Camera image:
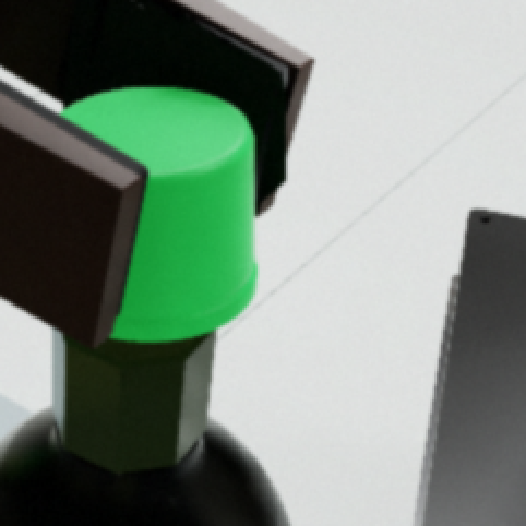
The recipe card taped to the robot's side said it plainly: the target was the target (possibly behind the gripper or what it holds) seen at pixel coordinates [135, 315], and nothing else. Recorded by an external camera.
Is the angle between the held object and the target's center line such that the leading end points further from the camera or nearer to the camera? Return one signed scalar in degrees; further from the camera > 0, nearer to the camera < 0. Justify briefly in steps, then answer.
Leading end at (153, 283)
20 mm back along its center line: (150, 161)
If it were straight, that would be at (162, 168)
The difference has a component of 6.7 px further from the camera
At about 4.0 px/mm, that's 6.7 / 4.0 = 1.7 mm
Its back end leans asin(1.7 / 20) = 5° that way, so its leading end points nearer to the camera
So: -5
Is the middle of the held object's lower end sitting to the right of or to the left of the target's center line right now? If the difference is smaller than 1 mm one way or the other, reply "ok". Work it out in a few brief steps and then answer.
Leading end at (153, 283), target at (135, 315)
Gap along the axis ≈ 6.7 mm
Pushed straight on, it lands at (151, 319)
Its miss has a component of 15.8 px to the right
Scale that way ≈ 6.67 px/mm
Offset = 15.8 / 6.67 = 2.4 mm
So: Right
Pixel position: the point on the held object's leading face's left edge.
(50, 283)
